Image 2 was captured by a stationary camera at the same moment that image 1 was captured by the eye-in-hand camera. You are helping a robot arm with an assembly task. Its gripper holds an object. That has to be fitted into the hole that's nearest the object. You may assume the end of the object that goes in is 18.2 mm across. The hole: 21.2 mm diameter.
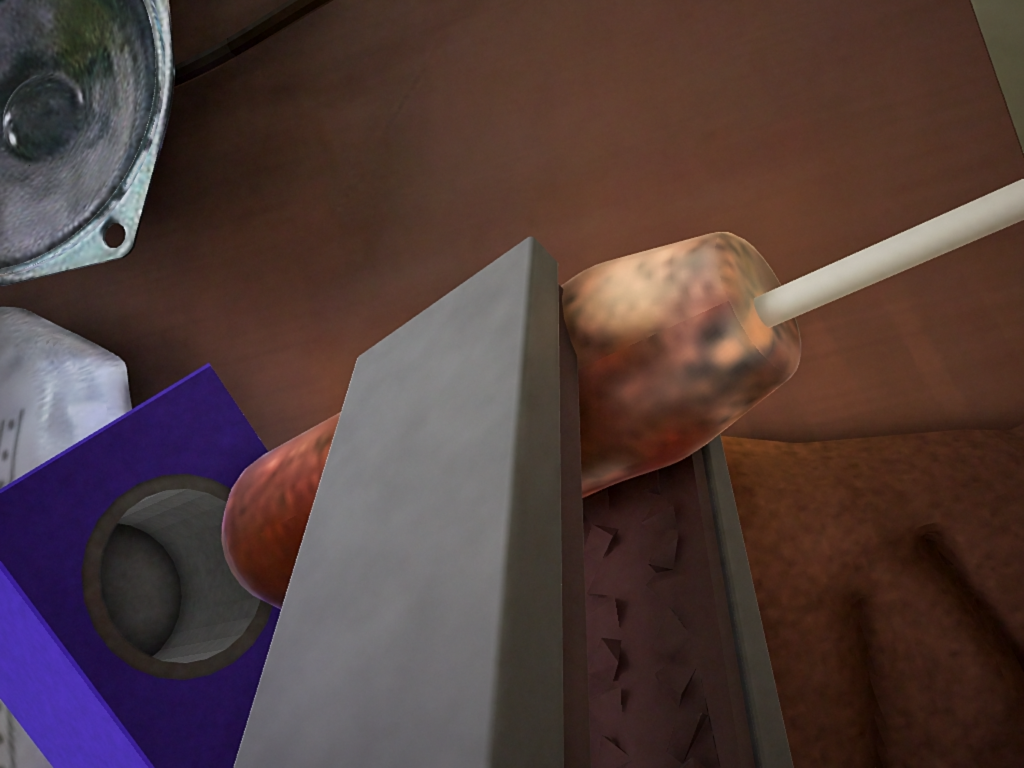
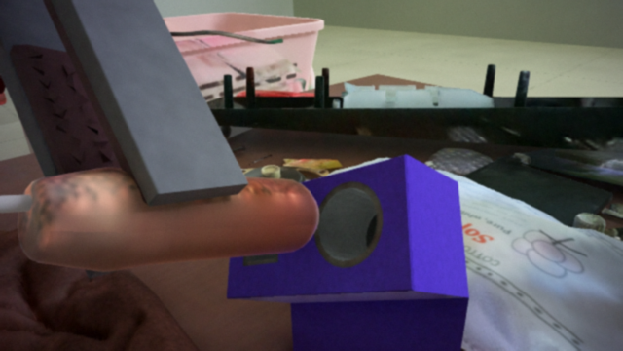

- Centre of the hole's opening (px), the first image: [186, 573]
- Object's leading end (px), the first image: [265, 548]
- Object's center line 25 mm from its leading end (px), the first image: [423, 472]
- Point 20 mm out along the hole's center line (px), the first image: [266, 549]
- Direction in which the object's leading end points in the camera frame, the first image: [-0.76, 0.39, 0.53]
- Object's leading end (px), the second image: [302, 214]
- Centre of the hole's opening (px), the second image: [346, 223]
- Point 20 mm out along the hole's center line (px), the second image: [298, 210]
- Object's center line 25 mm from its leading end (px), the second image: [227, 217]
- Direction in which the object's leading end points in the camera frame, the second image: [0.64, 0.04, 0.77]
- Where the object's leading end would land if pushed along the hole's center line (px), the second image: [345, 226]
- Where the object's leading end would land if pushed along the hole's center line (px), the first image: [192, 570]
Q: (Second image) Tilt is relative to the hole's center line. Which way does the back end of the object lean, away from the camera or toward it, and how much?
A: Toward the camera, 6 degrees.
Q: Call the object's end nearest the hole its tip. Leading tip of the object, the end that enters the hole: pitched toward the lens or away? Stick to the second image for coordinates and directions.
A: Away
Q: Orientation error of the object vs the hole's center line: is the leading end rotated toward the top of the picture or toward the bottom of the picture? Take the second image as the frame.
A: Up
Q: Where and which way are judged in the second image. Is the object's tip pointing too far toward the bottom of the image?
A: No
